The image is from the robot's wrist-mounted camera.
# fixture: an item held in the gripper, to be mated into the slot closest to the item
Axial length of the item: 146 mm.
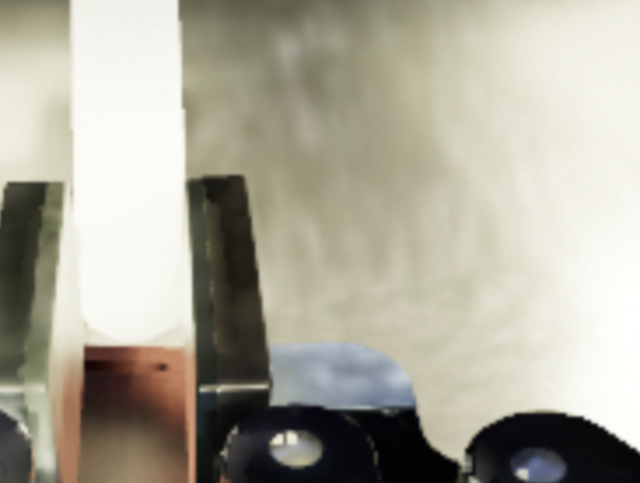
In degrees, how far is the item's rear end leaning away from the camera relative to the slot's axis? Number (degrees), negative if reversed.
0

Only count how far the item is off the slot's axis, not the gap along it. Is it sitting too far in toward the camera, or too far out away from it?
Too far in toward the camera

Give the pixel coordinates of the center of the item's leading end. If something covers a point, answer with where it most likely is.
(135, 338)

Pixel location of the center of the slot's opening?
(115, 366)

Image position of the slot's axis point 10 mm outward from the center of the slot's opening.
(120, 300)

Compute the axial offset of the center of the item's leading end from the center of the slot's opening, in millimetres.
7.5

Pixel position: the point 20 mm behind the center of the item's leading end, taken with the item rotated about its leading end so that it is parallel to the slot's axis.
(146, 189)

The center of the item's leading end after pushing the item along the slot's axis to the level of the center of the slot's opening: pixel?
(131, 388)

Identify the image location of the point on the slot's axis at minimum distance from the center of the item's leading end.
(118, 317)

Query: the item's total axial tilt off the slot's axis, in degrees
6
